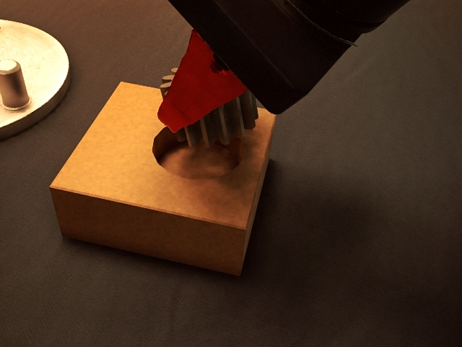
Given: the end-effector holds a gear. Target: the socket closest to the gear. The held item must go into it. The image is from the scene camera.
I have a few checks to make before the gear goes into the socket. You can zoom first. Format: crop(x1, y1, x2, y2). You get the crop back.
crop(120, 30, 360, 270)
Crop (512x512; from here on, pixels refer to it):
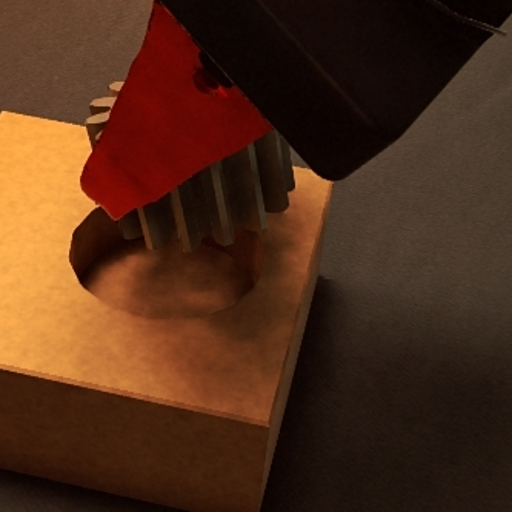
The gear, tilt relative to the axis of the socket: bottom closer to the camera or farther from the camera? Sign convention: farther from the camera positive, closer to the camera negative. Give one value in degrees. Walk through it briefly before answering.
If it were straight, the gear would be seen about 51° from end-on
It's seen about 59° from end-on
Its top leans 59 - 51 = 8° farther from the camera, so its bottom points closer to the camera
Answer: -8
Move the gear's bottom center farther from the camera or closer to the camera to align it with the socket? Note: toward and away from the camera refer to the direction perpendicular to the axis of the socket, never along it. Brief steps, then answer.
Bottom at [202, 199], socket at [167, 250]
Gap along the axis ≈ 8.1 mm
Pushed straight in, it lands at [201, 226]
Its miss has a component of 25.8 px farther from the camera
Scale that way ≈ 2.86 px/mm
Offset = 25.8 / 2.86 = 9.0 mm
Answer: Closer
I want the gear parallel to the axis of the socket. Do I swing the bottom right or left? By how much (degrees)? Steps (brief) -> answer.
Bottom at [202, 199]
10 mm back along its center line: [194, 161]
If it were straight, that would be at [204, 163]
The difference has a component of 10.1 px left
At about 4.52 px/mm, that's 10.1 / 4.52 = 2.2 mm
Its top leans asin(2.2 / 10) = 13° that way, so its bottom points right
Answer: 13° left
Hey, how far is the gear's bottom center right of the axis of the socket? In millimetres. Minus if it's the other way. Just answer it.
7.4
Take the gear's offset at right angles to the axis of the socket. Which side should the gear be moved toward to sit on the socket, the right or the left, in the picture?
left
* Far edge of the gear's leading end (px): [206, 152]
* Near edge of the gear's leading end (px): [198, 252]
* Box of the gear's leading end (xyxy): [111, 151, 295, 253]
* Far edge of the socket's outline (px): [171, 189]
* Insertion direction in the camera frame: [-0.07, 0.71, 0.70]
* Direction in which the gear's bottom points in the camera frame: [0.16, 0.78, 0.60]
